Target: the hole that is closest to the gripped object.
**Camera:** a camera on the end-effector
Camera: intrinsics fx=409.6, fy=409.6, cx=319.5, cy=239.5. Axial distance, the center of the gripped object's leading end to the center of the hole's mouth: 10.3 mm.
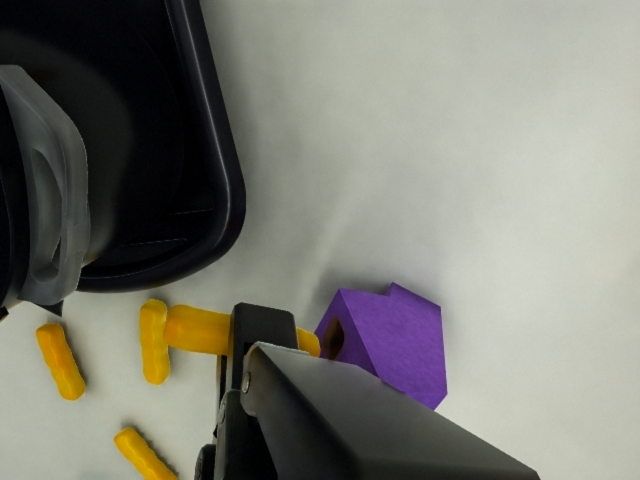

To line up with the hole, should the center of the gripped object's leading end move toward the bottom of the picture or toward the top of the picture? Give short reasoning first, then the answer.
Leading end at (316, 352), hole at (333, 339)
Gap along the axis ≈ 10.3 mm
Pushed straight in, it lands at (340, 355)
Its miss has a component of 15.2 px toward the bottom of the picture
Scale that way ≈ 2.67 px/mm
Offset = 15.2 / 2.67 = 5.7 mm
Answer: up
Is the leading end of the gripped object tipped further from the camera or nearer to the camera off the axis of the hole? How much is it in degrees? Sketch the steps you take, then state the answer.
If it were straight, the gripped object would be seen about 63° from end-on
It's seen about 68° from end-on
Its rear end leans 68 - 63 = 5° further from the camera, so its leading end points nearer to the camera
Answer: nearer, 5°
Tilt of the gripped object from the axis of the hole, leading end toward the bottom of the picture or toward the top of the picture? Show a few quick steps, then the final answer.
Leading end at (316, 352)
50 mm back along its center line: (177, 325)
If it were straight, that would be at (176, 338)
The difference has a component of 12.5 px toward the top of the picture
At about 3.23 px/mm, that's 12.5 / 3.23 = 3.9 mm
Its rear end leans asin(3.9 / 50) = 4° that way, so its leading end points toward the bottom of the picture
Answer: down
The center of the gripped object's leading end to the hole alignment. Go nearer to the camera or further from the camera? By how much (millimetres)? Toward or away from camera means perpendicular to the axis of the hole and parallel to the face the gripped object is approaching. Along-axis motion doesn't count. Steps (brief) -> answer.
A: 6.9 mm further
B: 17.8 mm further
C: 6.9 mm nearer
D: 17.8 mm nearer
Leading end at (316, 352), hole at (333, 339)
Gap along the axis ≈ 10.3 mm
Pushed straight in, it lands at (340, 355)
Its miss has a component of 8.9 px nearer to the camera
Scale that way ≈ 1.29 px/mm
Offset = 8.9 / 1.29 = 6.9 mm
Answer: A
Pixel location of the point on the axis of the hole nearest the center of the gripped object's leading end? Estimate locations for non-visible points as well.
(309, 336)
